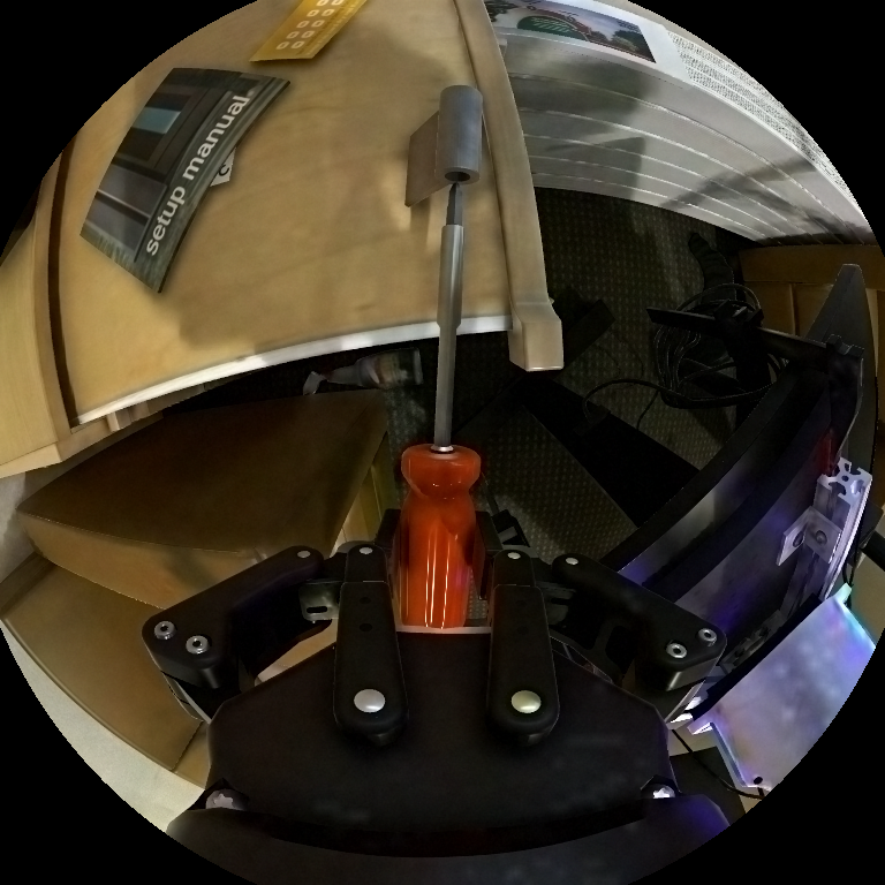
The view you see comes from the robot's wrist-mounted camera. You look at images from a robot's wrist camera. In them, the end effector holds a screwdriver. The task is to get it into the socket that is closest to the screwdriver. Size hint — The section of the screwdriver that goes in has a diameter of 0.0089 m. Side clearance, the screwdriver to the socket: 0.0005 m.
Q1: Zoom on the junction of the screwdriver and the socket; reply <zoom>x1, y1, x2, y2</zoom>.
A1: <zoom>400, 150, 520, 270</zoom>
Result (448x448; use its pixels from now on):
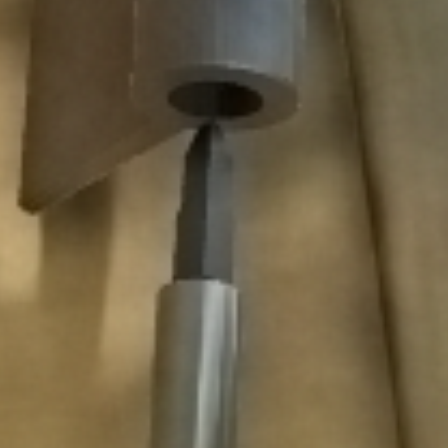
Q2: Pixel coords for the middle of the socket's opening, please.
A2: (215, 100)
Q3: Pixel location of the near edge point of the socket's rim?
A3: (216, 81)
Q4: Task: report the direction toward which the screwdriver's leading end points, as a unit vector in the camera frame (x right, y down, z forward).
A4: [0.05, -0.98, -0.21]
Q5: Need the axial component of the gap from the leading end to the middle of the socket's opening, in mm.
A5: 1.8 mm
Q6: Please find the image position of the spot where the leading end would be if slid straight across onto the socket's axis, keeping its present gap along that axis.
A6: (214, 114)
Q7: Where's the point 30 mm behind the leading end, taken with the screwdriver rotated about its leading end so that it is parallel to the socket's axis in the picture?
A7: (198, 381)
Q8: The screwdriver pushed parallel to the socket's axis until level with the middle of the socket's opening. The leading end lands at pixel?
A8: (211, 112)
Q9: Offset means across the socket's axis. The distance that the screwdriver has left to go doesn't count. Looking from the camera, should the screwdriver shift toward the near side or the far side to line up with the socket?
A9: Near side
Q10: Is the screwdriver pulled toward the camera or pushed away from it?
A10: pushed
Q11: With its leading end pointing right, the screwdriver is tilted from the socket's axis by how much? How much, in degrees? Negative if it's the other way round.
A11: 0.4
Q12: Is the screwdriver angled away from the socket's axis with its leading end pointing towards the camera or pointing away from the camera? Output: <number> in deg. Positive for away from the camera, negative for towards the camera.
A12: 8.3
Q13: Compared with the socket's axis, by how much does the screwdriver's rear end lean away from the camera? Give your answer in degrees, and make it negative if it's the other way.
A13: -8.3
